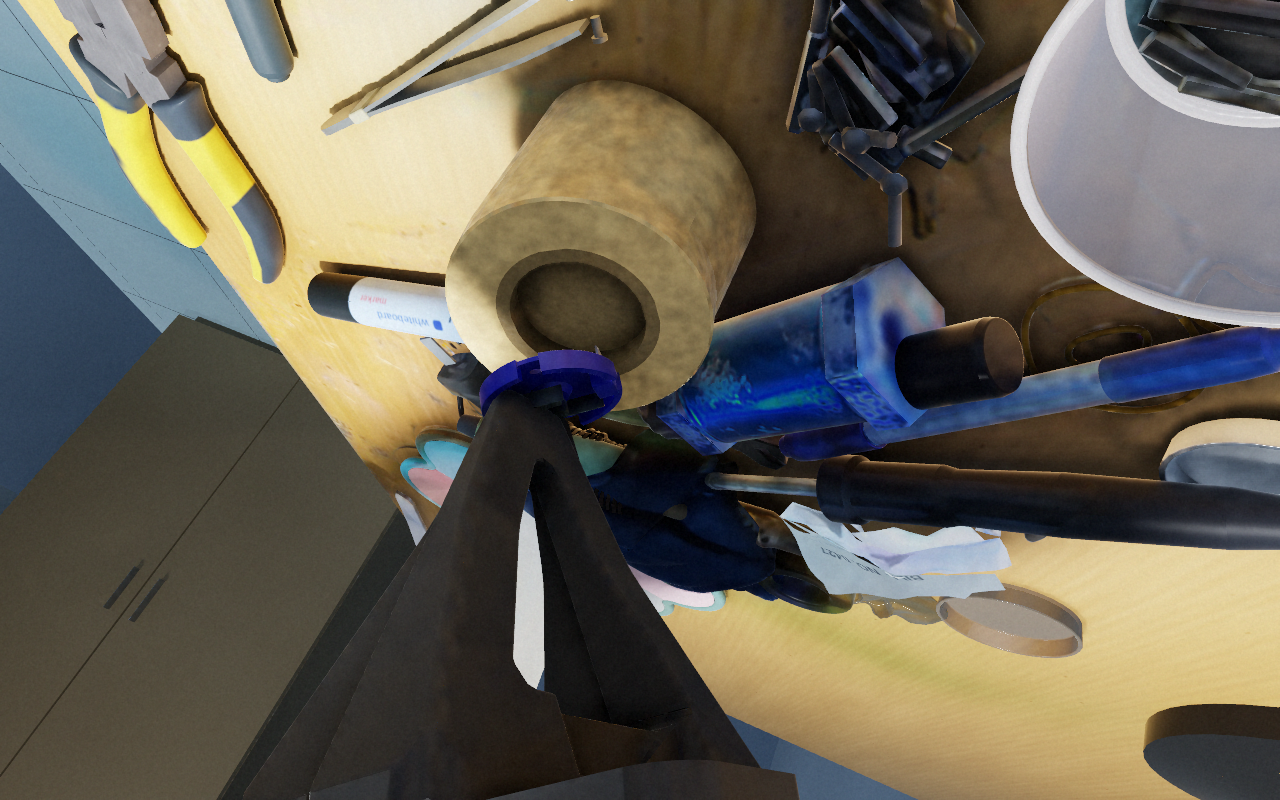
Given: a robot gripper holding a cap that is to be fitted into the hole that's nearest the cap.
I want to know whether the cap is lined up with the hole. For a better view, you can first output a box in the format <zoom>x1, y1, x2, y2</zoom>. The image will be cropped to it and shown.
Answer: <zoom>400, 190, 700, 490</zoom>
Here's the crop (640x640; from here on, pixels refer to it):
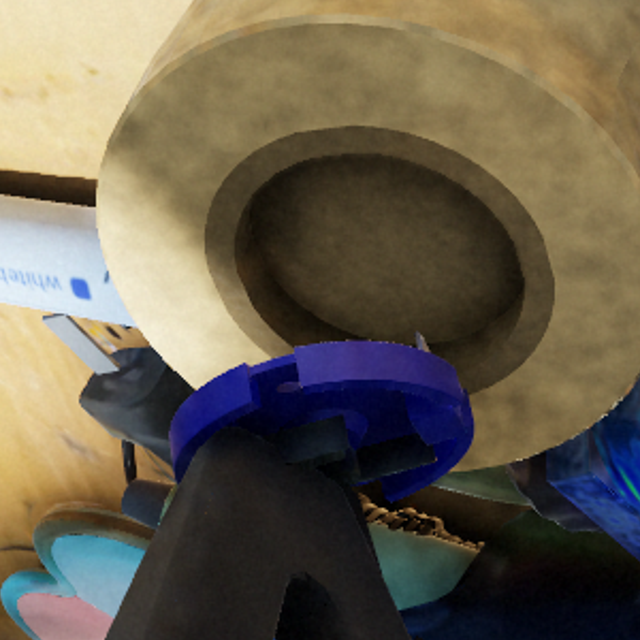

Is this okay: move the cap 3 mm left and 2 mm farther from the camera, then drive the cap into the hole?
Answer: No. That move goes the wrong way. Tilt the cap's rear end 24 degrees left and 12 degrees closer to the camera, pivoting on its leading end. Shift the cap 3 mm right and 2 mm farther from the camera. Then guide it straight in.

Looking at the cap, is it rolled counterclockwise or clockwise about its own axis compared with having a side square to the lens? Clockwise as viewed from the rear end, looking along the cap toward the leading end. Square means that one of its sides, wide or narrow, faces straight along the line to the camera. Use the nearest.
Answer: counterclockwise
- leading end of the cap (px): (312, 372)
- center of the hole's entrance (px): (378, 275)
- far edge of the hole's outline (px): (345, 374)
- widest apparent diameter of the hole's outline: 296 px
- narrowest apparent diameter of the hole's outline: 221 px
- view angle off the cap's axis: 61 degrees
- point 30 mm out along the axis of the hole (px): (311, 492)
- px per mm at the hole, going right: 10.0
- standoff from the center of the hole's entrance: 17 mm
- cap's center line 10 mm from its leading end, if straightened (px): (286, 449)
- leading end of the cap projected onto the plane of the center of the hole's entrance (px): (351, 254)
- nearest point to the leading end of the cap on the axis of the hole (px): (341, 394)
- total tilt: 27 degrees
